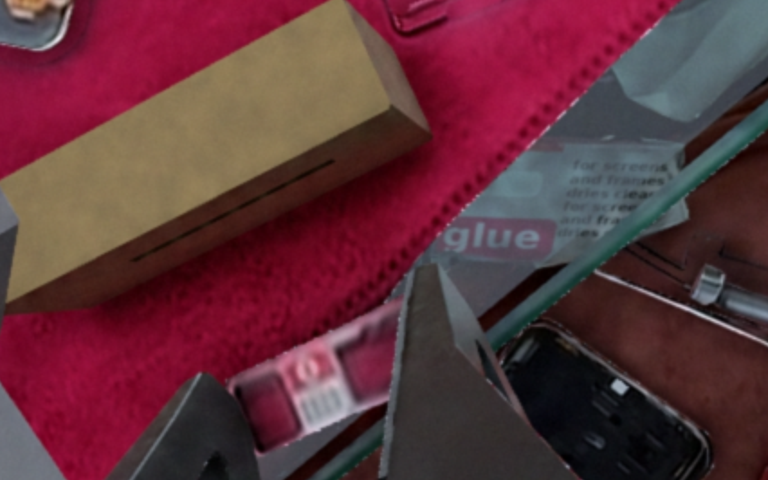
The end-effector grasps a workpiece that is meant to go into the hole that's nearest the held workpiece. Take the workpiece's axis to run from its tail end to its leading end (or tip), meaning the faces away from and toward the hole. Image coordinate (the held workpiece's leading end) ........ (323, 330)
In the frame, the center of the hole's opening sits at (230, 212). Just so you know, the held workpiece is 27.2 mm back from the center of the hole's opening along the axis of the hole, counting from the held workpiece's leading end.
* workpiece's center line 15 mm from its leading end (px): (359, 410)
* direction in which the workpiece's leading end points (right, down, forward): [-0.41, -0.90, 0.15]
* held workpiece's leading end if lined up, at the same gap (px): (287, 348)
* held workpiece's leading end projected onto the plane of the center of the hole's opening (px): (263, 190)
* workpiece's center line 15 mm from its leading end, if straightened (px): (358, 410)
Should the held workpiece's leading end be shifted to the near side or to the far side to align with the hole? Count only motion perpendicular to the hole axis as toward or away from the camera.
far side
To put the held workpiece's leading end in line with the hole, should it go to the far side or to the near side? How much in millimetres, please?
far side, 6.3 mm
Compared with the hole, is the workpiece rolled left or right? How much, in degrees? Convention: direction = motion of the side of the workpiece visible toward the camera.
left, 3.6°
